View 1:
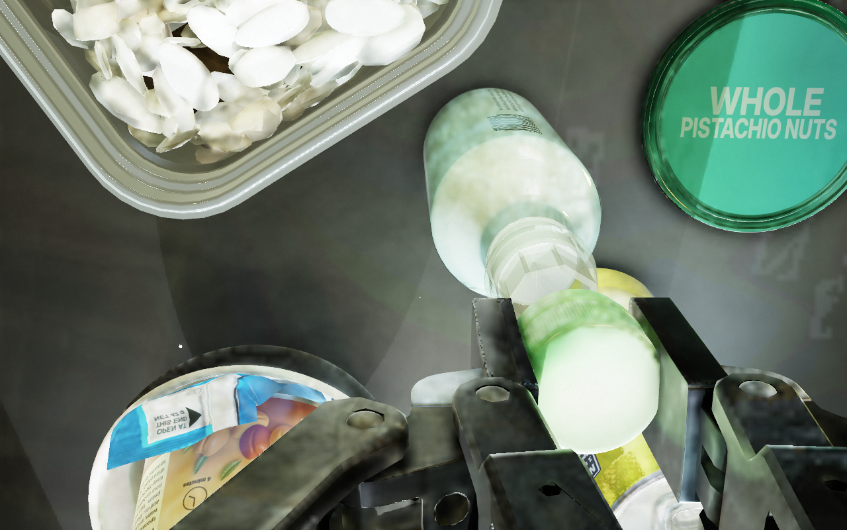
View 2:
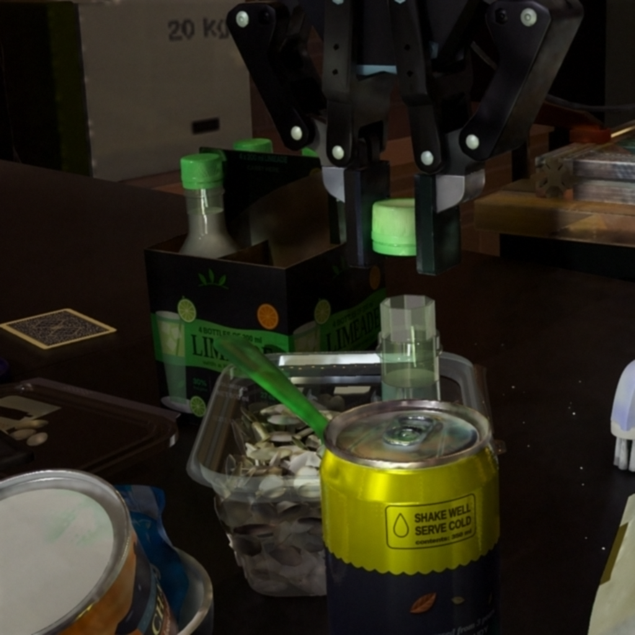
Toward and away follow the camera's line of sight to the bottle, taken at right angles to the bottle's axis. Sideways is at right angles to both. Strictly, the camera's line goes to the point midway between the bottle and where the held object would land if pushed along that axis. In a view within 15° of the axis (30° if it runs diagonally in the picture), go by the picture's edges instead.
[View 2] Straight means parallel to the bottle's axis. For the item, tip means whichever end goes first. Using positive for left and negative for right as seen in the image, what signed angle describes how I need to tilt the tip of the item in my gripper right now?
-3°
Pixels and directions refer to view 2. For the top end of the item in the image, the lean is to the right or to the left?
right
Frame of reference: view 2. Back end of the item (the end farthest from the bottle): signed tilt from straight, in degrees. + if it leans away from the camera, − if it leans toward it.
3°
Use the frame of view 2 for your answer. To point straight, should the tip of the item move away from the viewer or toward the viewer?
away
